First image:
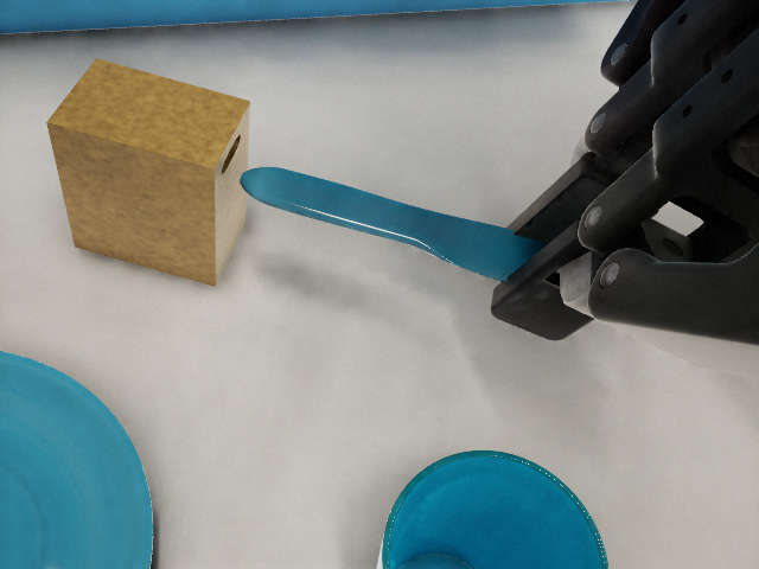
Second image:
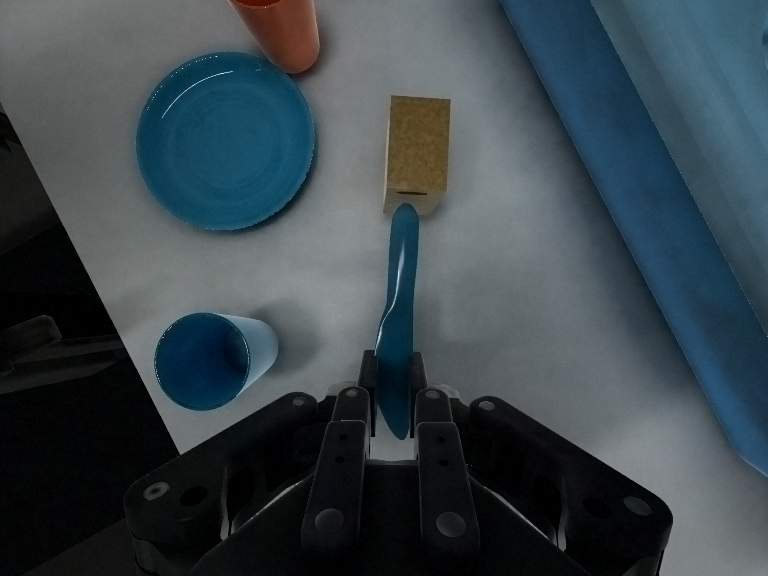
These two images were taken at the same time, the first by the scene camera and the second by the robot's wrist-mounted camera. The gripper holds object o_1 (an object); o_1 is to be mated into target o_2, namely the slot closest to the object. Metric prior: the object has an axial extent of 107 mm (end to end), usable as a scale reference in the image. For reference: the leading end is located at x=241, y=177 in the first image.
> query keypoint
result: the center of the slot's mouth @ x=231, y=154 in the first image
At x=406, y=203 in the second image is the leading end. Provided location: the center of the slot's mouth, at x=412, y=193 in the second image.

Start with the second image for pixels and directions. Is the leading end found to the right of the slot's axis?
No

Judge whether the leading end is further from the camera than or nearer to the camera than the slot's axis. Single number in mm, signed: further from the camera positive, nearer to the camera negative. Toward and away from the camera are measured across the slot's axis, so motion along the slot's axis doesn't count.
+4.8

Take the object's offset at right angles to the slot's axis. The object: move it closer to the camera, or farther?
Closer

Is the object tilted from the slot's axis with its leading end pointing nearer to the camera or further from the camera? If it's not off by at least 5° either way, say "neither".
neither

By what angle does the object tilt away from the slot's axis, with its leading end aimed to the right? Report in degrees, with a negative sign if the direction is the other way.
+0.5
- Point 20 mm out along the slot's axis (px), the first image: x=308, y=175
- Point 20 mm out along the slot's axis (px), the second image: x=410, y=237
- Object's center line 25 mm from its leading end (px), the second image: x=403, y=257
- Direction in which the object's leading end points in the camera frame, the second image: [0.06, -1.00, 0.06]
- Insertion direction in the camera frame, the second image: [0.05, -1.00, 0.04]
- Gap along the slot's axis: 3.6 mm
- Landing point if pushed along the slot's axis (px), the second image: x=406, y=196
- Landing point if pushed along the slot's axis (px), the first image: x=228, y=173

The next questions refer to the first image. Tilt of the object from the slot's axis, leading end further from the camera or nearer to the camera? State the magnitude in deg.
1.3° further
